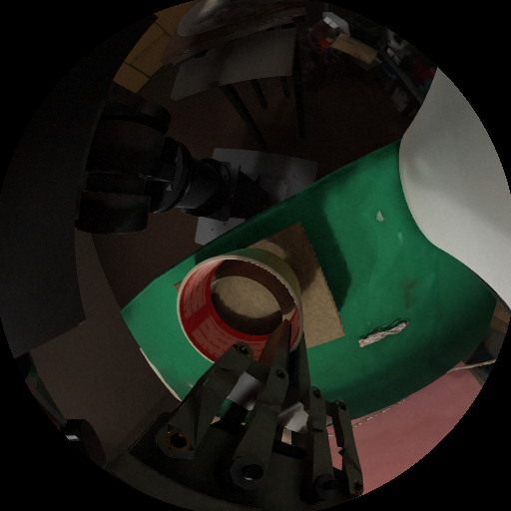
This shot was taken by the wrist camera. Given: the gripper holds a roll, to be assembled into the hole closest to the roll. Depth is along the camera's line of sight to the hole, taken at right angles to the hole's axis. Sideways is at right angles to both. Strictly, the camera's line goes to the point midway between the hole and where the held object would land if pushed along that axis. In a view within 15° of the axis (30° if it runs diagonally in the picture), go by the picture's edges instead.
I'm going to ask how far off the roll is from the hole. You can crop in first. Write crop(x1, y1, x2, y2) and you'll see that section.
crop(120, 140, 380, 400)
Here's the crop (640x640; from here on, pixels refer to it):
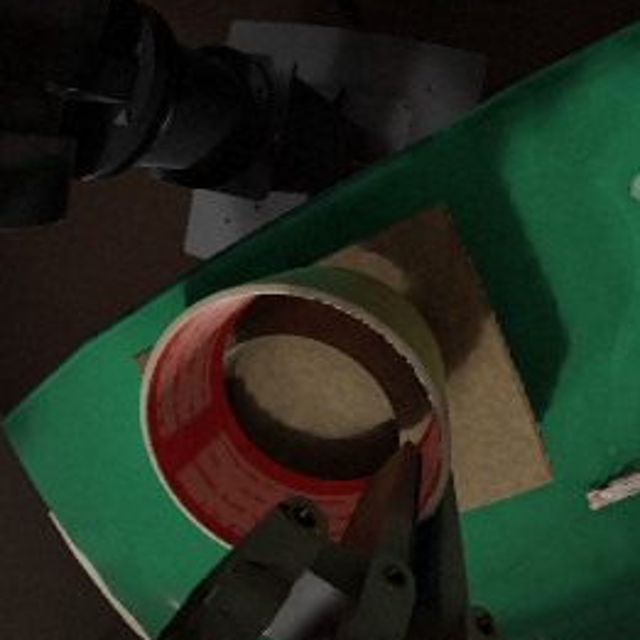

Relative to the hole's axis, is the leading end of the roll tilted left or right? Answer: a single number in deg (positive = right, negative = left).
-1

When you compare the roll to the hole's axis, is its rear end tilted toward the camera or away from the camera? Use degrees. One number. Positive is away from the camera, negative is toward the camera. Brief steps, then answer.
If it were straight, the roll would be seen about 28° from end-on
It's seen about 23° from end-on
Its rear end leans 28 - 23 = 5° toward the camera, so its leading end points away from the camera
Answer: -5

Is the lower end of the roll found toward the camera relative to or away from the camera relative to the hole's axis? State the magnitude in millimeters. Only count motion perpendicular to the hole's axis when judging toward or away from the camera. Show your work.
Leading end at (324, 384), hole at (293, 435)
Gap along the axis ≈ 11.1 mm
Pushed straight in, it lands at (333, 373)
Its miss has a component of 73.5 px toward the camera
Scale that way ≈ 2.23 px/mm
Offset = 73.5 / 2.23 = 33.0 mm
Answer: 33.0 mm toward
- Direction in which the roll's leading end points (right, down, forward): [0.20, -0.12, 0.97]
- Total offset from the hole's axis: 33.0 mm
